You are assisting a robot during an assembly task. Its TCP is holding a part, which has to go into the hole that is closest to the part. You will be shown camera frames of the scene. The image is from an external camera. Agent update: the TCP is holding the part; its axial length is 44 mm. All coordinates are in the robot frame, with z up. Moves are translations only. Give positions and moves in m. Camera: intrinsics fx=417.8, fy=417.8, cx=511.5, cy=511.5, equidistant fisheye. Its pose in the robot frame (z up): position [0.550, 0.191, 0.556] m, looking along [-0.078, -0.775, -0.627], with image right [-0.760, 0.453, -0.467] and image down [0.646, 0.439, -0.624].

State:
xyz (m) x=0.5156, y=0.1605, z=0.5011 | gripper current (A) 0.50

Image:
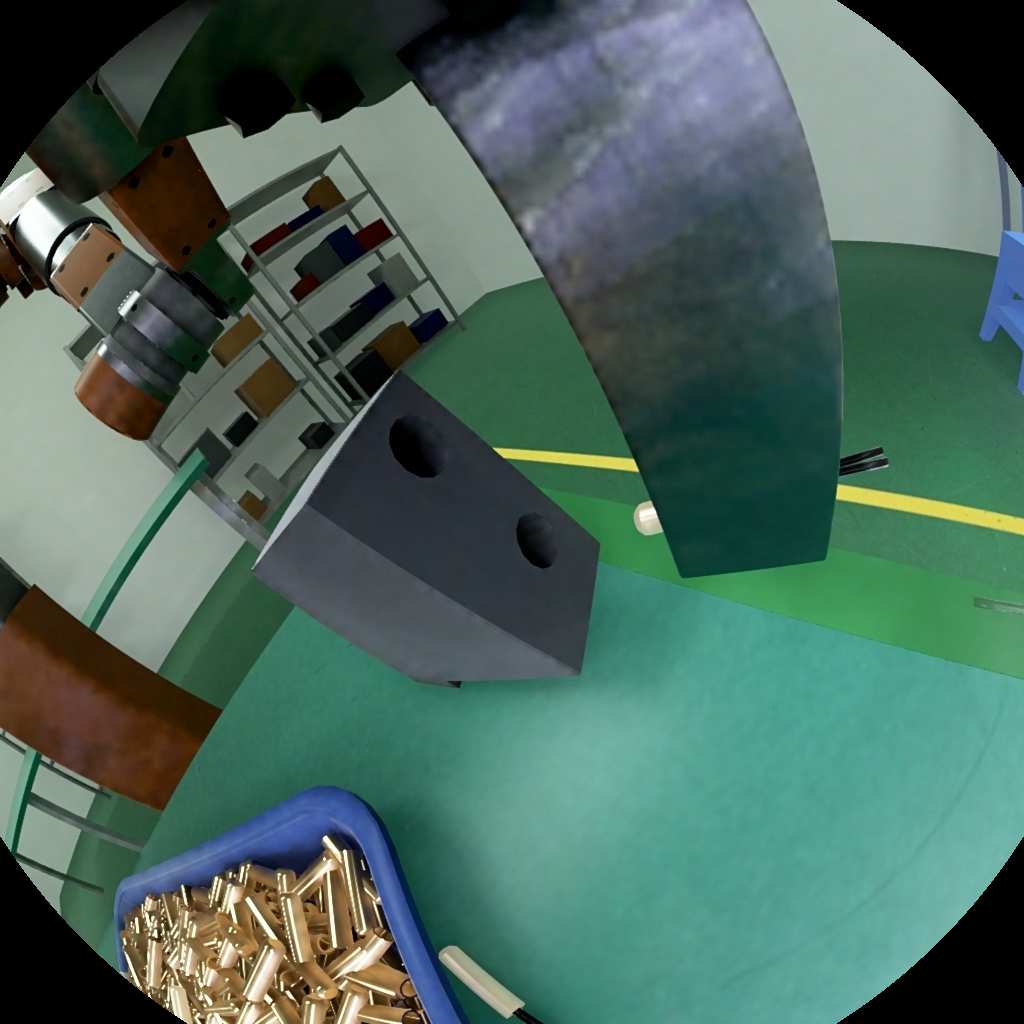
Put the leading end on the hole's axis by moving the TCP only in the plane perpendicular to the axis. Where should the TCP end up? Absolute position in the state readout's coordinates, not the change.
x=0.5165, y=0.1596, z=0.5053

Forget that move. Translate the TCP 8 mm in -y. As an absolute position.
x=0.5156, y=0.1525, z=0.5011
